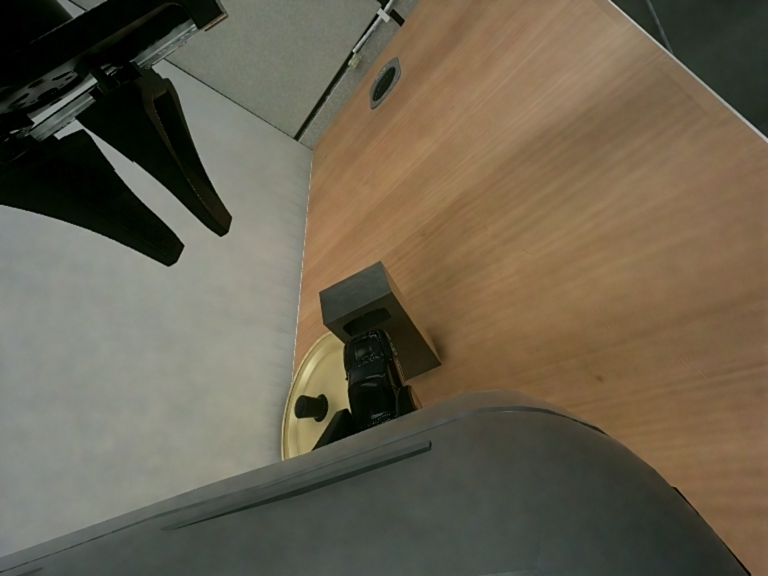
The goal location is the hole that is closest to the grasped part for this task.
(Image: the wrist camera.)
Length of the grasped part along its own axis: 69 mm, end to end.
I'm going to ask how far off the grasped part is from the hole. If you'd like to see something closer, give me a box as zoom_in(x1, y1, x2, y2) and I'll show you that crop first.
zoom_in(280, 290, 460, 470)
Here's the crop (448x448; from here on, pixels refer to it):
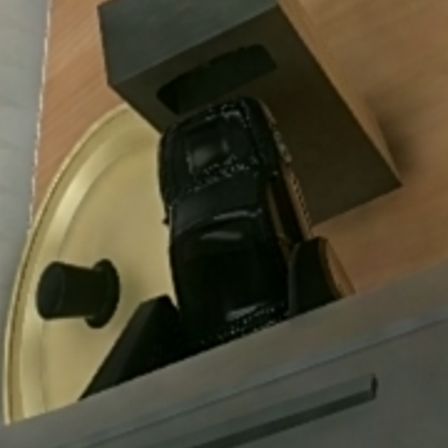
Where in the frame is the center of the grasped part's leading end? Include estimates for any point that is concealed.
[208, 111]
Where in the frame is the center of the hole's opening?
[215, 78]
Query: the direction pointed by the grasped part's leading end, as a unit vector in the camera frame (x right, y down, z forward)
[-0.25, -0.78, 0.58]
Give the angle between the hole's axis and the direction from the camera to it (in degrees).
51°
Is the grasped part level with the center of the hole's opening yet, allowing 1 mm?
No
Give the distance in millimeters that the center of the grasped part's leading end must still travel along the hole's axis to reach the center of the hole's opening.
9 mm
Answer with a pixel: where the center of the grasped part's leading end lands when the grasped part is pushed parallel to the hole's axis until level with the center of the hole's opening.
[201, 81]
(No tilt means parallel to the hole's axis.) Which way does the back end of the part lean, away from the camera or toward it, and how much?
Away from the camera, 8 degrees.
